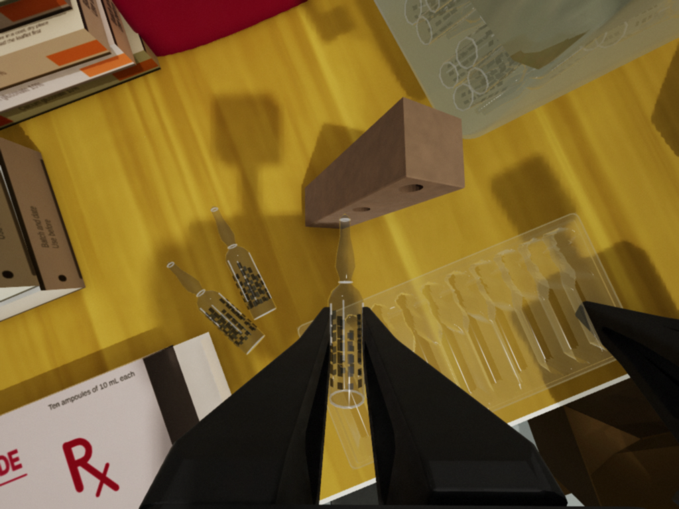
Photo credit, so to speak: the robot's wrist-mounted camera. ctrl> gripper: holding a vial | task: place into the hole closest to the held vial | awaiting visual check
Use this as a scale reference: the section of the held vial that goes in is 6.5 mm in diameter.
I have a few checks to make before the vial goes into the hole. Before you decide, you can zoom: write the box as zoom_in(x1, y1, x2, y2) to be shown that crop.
zoom_in(280, 170, 380, 270)
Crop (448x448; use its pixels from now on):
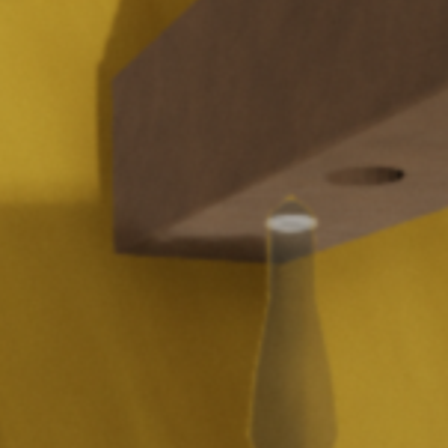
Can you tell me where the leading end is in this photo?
(291, 195)
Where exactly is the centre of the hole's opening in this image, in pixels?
(364, 176)
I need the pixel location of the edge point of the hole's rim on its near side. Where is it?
(365, 166)
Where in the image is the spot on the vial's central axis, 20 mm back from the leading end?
(293, 386)
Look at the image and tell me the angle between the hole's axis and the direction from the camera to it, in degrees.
76.4°
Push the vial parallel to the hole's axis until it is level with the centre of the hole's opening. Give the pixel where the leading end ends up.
(290, 167)
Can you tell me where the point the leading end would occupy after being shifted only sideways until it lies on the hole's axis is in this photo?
(365, 203)
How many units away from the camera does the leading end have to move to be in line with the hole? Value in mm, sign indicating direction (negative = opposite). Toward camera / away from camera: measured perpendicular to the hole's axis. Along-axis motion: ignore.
+5.2
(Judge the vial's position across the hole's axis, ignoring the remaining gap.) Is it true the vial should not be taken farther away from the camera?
No
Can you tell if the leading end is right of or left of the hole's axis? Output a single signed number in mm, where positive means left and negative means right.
+7.9
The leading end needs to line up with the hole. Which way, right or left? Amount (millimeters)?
Right, 7.9 mm
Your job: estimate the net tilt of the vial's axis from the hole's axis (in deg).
1.0°
